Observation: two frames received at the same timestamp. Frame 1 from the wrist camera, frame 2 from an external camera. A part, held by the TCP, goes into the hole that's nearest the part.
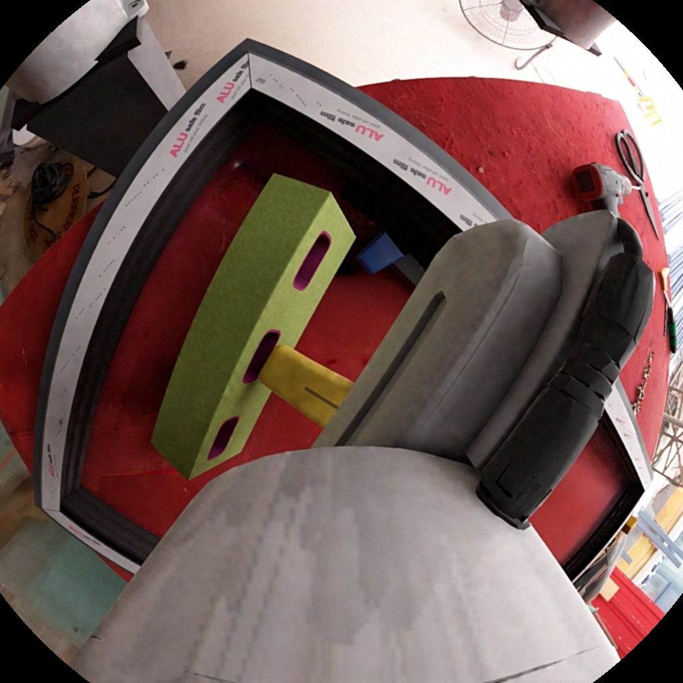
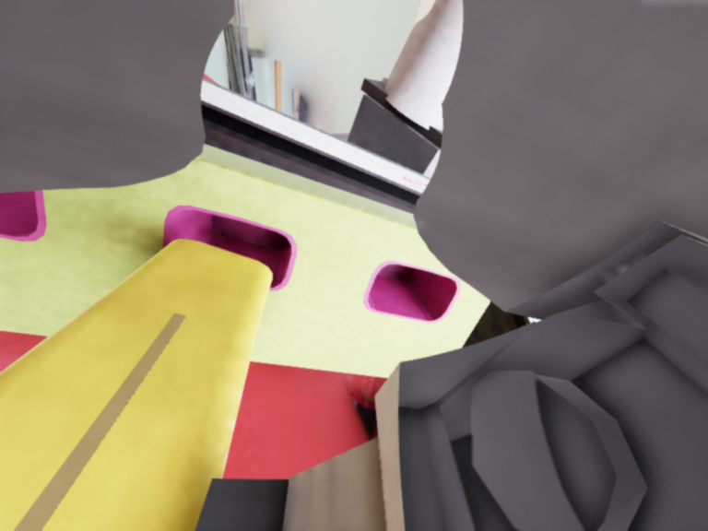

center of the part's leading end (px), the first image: [268, 360]
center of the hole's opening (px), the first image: [261, 356]
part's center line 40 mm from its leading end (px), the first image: [324, 397]
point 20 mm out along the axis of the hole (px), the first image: [287, 374]
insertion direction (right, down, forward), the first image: [-0.84, -0.50, 0.22]
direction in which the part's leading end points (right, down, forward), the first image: [-0.85, -0.53, 0.02]
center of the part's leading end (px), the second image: [226, 264]
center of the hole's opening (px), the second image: [233, 251]
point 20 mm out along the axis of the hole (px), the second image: [209, 283]
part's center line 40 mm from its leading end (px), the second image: [135, 404]
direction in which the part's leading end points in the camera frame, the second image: [-0.05, -0.57, 0.82]
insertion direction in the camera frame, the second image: [-0.16, -0.42, 0.89]
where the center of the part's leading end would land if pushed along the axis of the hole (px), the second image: [230, 259]
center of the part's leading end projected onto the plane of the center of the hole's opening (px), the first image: [263, 357]

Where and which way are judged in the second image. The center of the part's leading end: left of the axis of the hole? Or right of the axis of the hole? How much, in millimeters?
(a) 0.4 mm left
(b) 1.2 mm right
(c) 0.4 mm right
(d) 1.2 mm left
d

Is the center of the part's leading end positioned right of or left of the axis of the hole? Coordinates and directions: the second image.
left

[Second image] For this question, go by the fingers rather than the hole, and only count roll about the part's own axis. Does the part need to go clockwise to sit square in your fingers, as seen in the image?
No

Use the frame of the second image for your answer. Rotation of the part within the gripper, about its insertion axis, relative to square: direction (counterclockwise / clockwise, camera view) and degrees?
clockwise, 8.0°

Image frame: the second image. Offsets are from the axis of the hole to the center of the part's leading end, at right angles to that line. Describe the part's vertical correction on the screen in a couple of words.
Move it up

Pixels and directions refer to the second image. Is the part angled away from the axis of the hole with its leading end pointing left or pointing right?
right

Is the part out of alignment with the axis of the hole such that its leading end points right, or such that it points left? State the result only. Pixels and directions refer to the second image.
right

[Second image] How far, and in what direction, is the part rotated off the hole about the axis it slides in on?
5.5 degrees clockwise

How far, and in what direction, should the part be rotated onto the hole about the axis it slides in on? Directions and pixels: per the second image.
5.5 degrees counterclockwise

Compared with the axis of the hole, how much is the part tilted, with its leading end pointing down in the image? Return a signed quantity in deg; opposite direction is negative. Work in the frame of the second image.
-9.9

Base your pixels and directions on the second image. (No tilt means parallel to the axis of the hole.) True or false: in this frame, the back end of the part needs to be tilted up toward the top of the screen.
True
